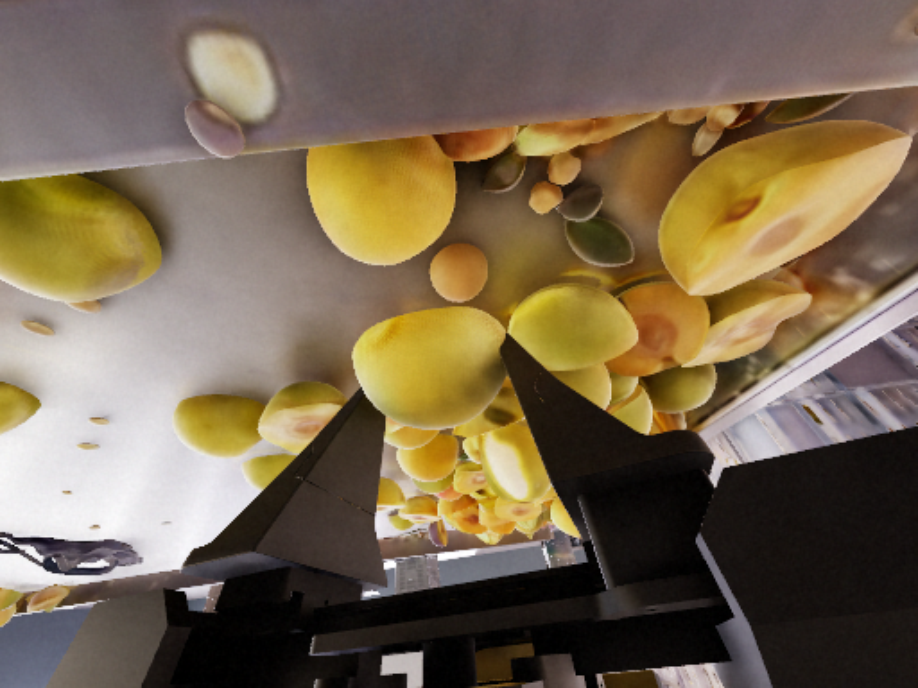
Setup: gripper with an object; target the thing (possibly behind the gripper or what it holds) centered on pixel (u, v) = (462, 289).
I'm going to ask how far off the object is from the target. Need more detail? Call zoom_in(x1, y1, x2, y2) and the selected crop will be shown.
zoom_in(290, 210, 550, 470)
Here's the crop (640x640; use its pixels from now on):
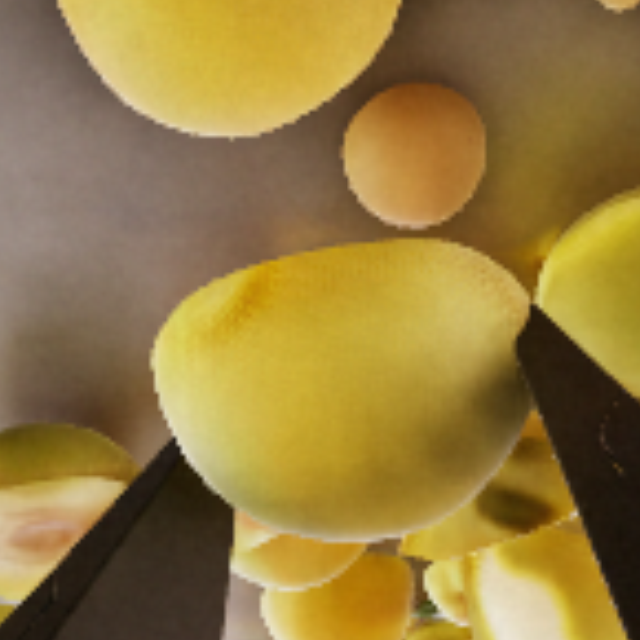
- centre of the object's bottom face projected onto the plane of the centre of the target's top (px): x=334, y=204
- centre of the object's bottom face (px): x=348, y=356
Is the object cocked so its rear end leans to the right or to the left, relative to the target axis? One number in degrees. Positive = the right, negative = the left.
+1
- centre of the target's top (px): x=423, y=197
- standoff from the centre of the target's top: 37.4 mm
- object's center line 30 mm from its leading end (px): x=366, y=518
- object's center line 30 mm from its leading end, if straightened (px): x=364, y=519
